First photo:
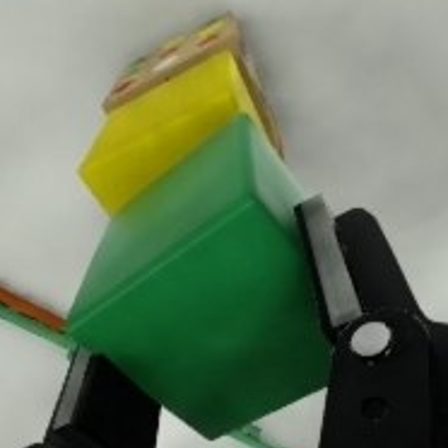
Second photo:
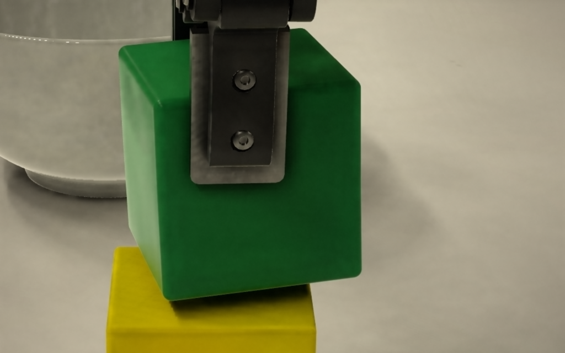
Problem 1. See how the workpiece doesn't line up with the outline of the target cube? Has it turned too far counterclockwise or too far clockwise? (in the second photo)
counterclockwise

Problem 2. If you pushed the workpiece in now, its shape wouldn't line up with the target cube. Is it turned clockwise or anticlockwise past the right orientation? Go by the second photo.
It's turned anticlockwise past it.

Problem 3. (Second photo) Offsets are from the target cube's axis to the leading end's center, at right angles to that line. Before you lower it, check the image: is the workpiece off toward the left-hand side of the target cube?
No

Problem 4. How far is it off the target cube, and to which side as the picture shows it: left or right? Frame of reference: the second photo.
7.6 mm to the right

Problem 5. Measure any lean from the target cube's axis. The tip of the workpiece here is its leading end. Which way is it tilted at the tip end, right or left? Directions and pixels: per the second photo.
right

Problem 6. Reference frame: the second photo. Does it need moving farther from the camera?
No.

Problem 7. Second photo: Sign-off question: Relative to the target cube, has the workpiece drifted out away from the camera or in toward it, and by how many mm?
Out away from the camera, 7.9 mm

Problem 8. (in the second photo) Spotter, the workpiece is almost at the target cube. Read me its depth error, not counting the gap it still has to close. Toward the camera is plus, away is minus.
-7.9 mm

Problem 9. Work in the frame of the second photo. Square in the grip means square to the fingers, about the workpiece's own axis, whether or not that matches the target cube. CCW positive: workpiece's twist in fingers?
+7°

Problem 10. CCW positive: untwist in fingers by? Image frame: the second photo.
-7°

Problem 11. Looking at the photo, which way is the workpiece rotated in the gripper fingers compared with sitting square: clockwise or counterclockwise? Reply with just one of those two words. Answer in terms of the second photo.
counterclockwise
